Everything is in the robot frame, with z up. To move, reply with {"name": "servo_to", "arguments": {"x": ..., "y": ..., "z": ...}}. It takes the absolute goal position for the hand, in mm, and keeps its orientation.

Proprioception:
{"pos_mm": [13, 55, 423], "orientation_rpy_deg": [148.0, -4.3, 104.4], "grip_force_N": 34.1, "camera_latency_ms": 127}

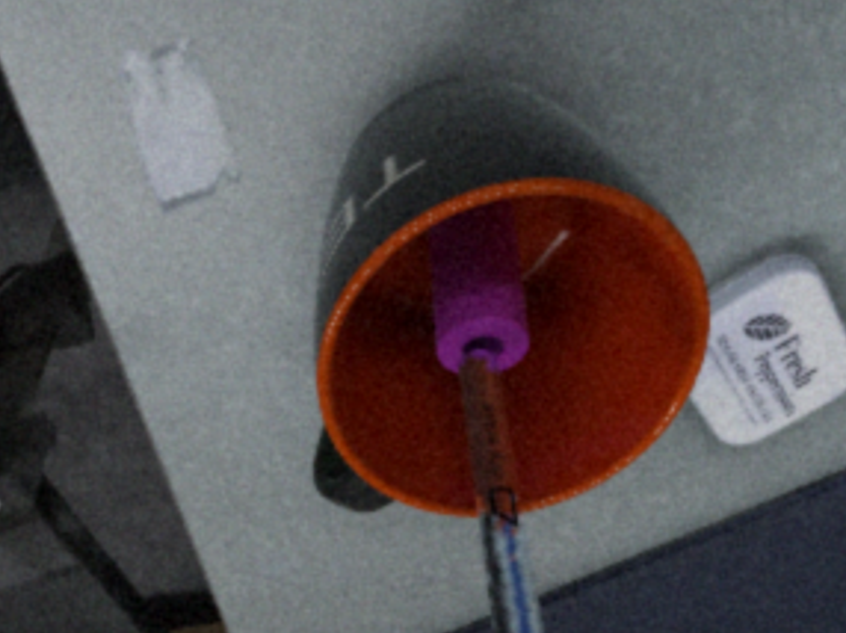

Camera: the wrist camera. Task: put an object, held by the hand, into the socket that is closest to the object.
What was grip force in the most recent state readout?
34.1 N
